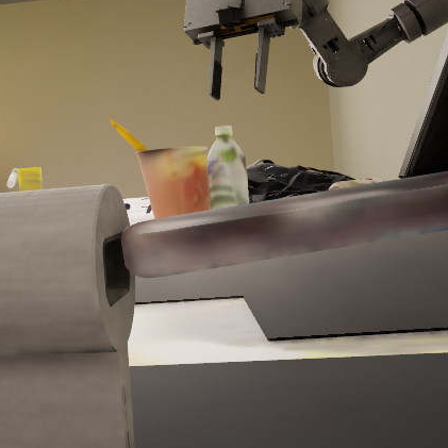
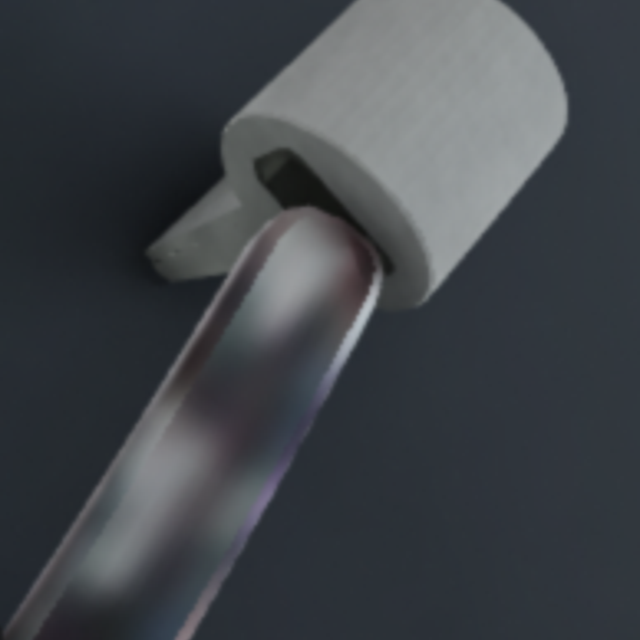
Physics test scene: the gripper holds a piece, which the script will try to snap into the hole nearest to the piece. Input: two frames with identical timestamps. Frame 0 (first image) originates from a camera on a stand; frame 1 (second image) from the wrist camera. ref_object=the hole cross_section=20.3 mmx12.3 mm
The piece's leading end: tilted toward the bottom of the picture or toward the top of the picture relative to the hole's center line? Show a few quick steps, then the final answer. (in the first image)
Leading end at [123, 251]
50 mm back along its center line: [341, 216]
If it were straight, that would be at [354, 237]
The difference has a component of 23.8 px toward the top of the picture
At about 4.6 px/mm, that's 23.8 / 4.6 = 5.2 mm
Its tail end leans asin(5.2 / 50) = 6° that way, so its leading end points toward the bottom of the picture
Final answer: down
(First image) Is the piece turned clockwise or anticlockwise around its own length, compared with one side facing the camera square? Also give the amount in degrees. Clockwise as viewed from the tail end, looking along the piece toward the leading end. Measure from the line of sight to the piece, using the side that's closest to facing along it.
anticlockwise, 14°
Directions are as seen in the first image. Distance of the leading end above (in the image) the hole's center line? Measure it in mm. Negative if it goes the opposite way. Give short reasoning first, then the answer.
Leading end at [123, 251], hole at [117, 266]
Gap along the axis ≈ 1.0 mm
Pushed straight in, it lands at [118, 252]
Its miss has a component of 14.7 px toward the top of the picture
Scale that way ≈ 4.49 px/mm
Offset = 14.7 / 4.49 = 3.3 mm
Final answer: 3.3
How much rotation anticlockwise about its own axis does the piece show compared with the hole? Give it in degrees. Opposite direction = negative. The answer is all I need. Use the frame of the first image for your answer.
9
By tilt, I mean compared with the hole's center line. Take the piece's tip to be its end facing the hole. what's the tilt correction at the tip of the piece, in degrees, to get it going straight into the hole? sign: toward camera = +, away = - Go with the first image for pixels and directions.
-11°
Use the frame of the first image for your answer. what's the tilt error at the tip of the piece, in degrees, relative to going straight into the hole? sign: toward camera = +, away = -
+11°
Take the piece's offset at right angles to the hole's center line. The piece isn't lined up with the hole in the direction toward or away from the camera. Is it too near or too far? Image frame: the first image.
Too far
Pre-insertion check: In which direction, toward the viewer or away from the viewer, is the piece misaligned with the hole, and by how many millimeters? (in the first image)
Away from the viewer, 1.6 mm
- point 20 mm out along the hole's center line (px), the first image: [207, 261]
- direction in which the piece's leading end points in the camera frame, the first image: [-0.99, 0.16, -0.01]
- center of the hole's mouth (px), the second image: [321, 217]
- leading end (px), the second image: [336, 229]
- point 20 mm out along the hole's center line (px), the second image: [227, 314]
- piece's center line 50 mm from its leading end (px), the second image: [155, 540]
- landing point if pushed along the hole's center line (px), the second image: [341, 224]
